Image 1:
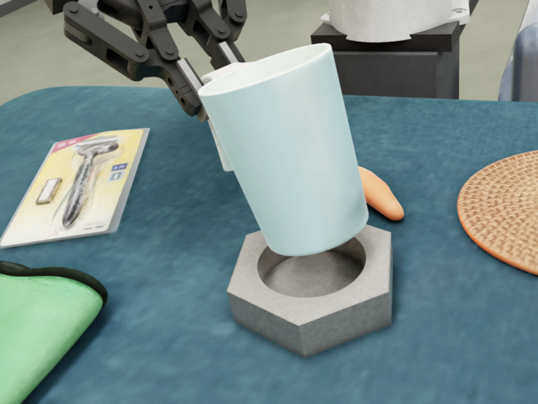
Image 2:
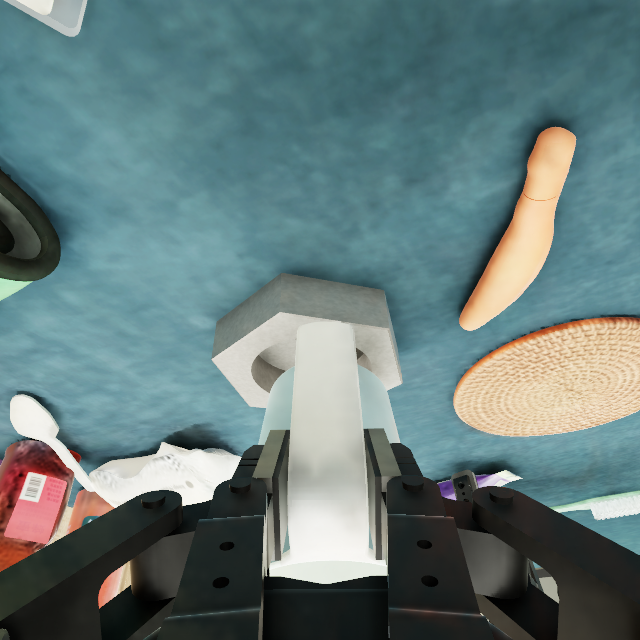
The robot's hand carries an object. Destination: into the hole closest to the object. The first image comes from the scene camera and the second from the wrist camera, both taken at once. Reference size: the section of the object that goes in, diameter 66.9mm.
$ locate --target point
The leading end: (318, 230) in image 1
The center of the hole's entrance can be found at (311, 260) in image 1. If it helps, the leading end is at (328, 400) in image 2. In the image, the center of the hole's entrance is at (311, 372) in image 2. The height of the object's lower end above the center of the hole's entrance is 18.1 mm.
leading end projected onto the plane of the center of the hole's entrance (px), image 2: (327, 372)
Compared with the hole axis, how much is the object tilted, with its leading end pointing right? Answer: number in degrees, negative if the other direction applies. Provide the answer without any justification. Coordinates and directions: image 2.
+1.4
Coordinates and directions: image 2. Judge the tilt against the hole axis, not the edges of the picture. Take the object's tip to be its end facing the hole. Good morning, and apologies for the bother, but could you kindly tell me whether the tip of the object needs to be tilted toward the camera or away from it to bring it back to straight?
Toward
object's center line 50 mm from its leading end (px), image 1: (293, 156)
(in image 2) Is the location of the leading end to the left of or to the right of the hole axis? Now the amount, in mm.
right, 9 mm
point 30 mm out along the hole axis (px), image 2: (312, 421)
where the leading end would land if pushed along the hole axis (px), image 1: (321, 253)
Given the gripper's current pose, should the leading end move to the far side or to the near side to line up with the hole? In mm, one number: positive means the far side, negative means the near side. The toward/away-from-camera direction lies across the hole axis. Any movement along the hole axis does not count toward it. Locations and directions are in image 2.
0
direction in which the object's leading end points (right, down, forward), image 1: [0.32, 0.88, 0.34]
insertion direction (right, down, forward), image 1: [0.16, 0.83, 0.54]
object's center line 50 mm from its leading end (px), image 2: (329, 481)
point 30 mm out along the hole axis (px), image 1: (304, 221)
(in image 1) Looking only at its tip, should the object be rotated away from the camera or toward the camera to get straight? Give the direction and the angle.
Away from the camera, 11.7°
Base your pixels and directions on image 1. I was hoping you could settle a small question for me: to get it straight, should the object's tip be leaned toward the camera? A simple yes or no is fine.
No
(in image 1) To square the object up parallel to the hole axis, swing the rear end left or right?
right
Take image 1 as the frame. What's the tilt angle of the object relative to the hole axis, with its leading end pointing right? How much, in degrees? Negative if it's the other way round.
+9.4
